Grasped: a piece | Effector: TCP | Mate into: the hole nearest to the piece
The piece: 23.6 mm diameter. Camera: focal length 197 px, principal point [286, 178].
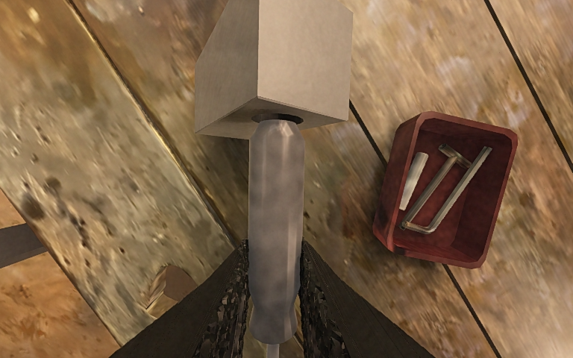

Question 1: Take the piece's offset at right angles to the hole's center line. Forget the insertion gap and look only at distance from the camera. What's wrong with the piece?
Too close to the camera.
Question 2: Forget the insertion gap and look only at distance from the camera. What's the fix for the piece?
Move it away from the camera.
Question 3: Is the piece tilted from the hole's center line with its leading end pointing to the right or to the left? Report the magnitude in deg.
0.3° left
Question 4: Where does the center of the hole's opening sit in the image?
[277, 120]
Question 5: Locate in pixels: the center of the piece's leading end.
[277, 121]
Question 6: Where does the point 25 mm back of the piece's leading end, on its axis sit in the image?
[276, 180]
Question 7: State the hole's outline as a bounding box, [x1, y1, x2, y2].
[251, 113, 303, 125]
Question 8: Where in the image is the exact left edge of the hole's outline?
[251, 119]
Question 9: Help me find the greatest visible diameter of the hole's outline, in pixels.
52
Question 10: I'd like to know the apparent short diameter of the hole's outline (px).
12
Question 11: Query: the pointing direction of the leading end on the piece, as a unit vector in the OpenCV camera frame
[0.02, -1.00, -0.06]
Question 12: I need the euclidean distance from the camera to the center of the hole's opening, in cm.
9.9 cm
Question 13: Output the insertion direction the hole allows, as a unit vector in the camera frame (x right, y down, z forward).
[0.03, -1.00, -0.06]
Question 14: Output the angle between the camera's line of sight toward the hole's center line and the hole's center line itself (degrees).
77.0
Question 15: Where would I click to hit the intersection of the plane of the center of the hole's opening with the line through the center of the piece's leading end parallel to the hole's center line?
[278, 114]
